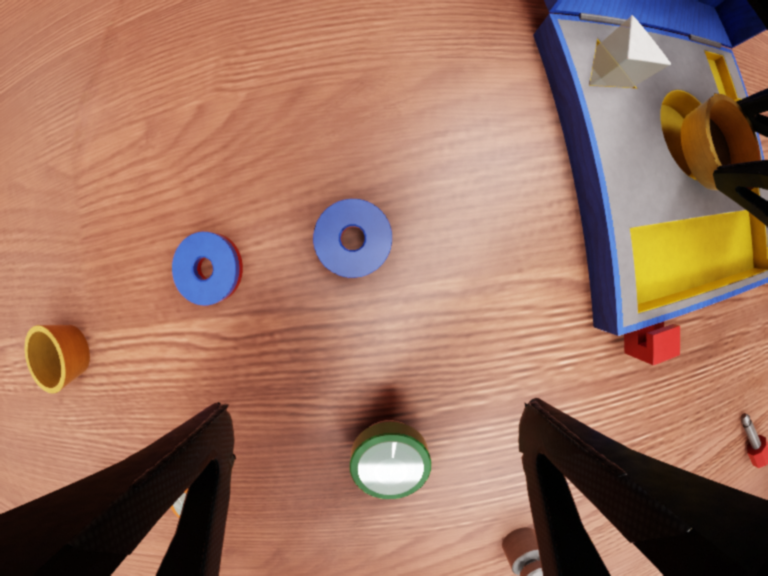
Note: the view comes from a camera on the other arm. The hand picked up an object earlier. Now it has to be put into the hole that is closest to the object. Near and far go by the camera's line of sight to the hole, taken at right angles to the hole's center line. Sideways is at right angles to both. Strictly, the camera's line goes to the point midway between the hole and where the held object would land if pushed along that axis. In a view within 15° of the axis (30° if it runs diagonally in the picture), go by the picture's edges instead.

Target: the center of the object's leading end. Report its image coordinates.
(706, 150)
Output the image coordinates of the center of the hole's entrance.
(693, 134)
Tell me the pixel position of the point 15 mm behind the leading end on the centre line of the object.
(722, 145)
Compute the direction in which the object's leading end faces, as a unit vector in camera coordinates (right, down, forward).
[0.00, -0.08, 1.00]
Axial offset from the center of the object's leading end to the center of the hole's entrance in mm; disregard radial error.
3.1 mm
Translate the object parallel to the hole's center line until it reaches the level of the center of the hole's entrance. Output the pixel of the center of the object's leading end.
(703, 151)
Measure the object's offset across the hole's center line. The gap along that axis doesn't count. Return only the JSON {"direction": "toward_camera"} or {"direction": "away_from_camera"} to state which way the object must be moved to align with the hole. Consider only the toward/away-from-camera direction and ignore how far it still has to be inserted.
{"direction": "toward_camera"}
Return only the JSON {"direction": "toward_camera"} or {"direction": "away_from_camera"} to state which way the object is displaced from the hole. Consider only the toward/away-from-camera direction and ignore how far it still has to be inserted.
{"direction": "away_from_camera"}
